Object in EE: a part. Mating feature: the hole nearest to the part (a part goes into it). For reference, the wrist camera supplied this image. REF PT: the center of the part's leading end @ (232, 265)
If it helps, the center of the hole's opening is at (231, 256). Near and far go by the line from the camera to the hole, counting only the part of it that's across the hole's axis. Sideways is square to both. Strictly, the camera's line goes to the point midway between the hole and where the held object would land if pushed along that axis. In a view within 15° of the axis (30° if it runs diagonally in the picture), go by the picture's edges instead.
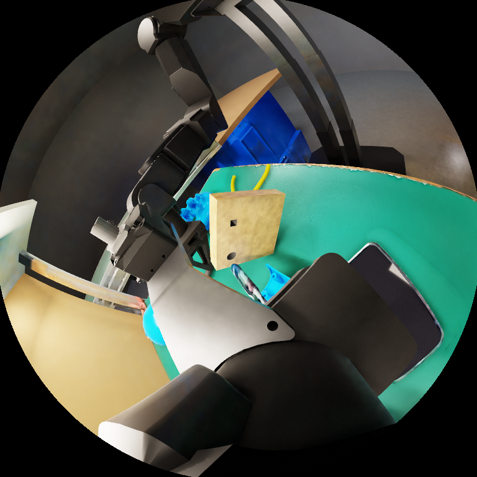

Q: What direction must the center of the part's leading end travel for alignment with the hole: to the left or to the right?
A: right
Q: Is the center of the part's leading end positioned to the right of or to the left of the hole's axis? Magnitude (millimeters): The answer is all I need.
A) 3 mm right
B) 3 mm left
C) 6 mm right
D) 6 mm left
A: D
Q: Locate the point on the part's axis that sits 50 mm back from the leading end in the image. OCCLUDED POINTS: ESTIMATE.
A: (253, 291)
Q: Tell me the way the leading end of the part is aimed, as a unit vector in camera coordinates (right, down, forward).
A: [-0.48, -0.48, 0.73]
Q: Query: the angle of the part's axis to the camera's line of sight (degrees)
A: 49°
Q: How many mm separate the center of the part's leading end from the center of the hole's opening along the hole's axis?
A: 11 mm
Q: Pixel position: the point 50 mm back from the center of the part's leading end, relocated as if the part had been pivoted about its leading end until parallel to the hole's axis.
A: (253, 292)
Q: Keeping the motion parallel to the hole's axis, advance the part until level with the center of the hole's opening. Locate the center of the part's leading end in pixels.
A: (229, 260)
